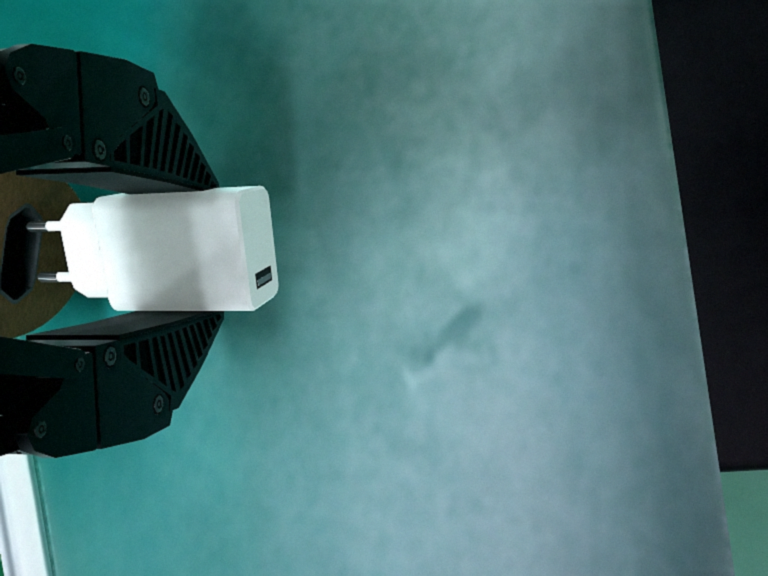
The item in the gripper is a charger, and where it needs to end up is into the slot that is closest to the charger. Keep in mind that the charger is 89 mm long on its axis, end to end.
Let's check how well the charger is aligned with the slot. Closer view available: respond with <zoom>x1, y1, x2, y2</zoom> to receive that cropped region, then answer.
<zoom>0, 50, 380, 430</zoom>
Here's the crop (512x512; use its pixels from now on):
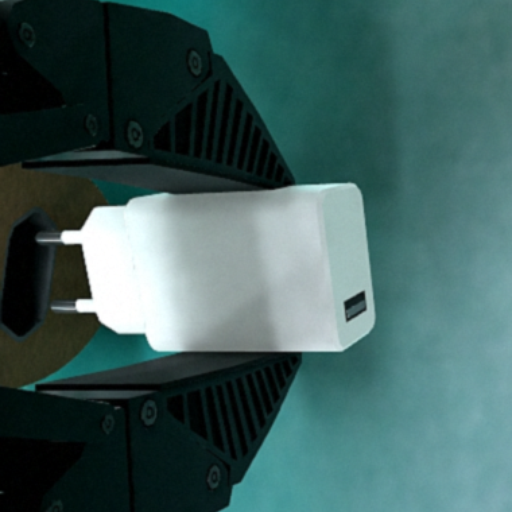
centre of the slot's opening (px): (28, 275)
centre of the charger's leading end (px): (45, 272)
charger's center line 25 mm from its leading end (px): (125, 270)
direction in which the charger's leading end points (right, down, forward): [-0.98, 0.01, 0.22]
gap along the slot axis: 5.4 mm
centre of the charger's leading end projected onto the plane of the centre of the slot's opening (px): (29, 268)
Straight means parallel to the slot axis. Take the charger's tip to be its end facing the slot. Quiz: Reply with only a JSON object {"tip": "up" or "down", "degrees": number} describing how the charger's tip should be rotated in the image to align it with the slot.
{"tip": "up", "degrees": 15}
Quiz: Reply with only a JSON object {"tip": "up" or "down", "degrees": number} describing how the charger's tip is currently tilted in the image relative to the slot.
{"tip": "down", "degrees": 15}
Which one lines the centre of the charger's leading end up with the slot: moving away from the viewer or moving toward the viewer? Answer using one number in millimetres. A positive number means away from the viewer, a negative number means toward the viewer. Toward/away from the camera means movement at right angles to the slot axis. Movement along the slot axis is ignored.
0.5
